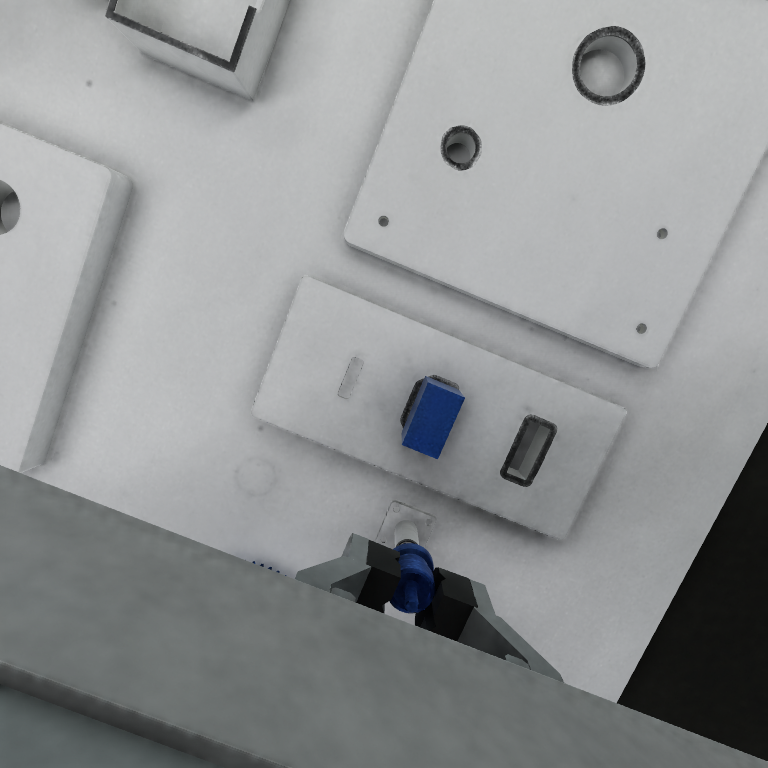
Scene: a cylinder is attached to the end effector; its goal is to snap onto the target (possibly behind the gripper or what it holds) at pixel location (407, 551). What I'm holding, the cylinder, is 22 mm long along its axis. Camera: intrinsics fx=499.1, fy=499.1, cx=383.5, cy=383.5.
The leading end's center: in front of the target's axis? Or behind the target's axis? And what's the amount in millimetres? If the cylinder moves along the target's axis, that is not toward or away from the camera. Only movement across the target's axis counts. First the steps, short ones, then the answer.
Leading end at (409, 564), target at (407, 551)
Gap along the axis ≈ 14.5 mm
Pushed straight on, it lands at (407, 542)
Its miss has a component of 9.5 px toward the viewer
Scale that way ≈ 2.85 px/mm
Offset = 9.5 / 2.85 = 3.3 mm
=> in front, 3.3 mm

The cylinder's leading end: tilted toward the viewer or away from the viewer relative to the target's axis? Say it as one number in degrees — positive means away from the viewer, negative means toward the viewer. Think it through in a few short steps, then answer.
If it were straight, the cylinder would be seen about 28° from end-on
It's seen about 28° from end-on
Its rear end leans 28 - 28 = 0°
=> 0

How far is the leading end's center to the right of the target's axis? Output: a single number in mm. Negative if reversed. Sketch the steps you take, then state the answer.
Leading end at (409, 564), target at (407, 551)
Gap along the axis ≈ 14.5 mm
Pushed straight on, it lands at (407, 542)
Its miss has a component of 0.9 px to the right
Scale that way ≈ 3.03 px/mm
Offset = 0.9 / 3.03 = 0.3 mm
=> 0.3

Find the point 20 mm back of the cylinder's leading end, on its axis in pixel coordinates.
(412, 602)

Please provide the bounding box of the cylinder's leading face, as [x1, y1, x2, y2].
[385, 542, 433, 586]

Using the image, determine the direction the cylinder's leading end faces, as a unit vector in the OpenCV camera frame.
[0.01, -0.15, 0.99]

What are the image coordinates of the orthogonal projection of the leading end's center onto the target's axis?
(408, 574)
